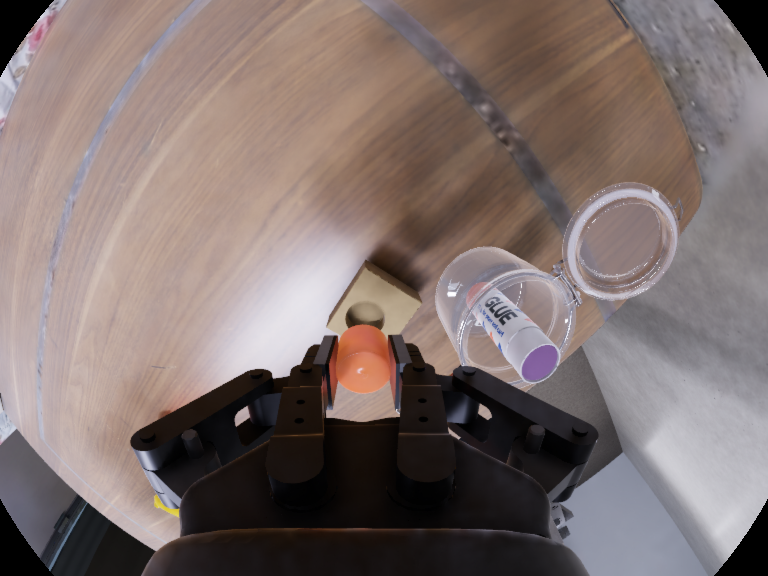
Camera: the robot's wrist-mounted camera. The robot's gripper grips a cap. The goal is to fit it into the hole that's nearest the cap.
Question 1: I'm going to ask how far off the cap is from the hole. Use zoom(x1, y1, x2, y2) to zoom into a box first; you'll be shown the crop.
zoom(270, 230, 440, 400)
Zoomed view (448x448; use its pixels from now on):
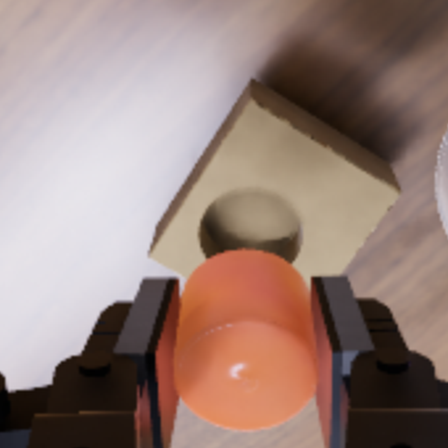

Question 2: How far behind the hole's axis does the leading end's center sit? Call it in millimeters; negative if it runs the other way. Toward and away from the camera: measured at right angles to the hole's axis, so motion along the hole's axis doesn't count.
-8.0

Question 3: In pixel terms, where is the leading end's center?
(246, 306)

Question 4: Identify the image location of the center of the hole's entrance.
(250, 235)

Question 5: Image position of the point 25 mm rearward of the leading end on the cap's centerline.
(246, 379)

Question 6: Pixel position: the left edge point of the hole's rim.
(198, 233)

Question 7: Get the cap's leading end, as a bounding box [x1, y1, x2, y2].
[180, 249, 311, 359]

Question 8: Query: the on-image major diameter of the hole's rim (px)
105 px

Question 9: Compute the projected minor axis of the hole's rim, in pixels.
94 px

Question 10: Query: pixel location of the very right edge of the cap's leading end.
(311, 308)

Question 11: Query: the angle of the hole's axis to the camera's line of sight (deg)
25 degrees

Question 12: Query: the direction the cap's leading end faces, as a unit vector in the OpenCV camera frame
[-0.06, -0.35, 0.93]

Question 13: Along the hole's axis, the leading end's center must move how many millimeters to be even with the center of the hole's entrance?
51.5 mm

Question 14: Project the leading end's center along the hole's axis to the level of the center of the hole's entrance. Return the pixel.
(249, 208)

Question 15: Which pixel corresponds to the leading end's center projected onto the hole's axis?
(248, 339)

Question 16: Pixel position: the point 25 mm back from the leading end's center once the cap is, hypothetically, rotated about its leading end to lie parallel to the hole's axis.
(244, 376)
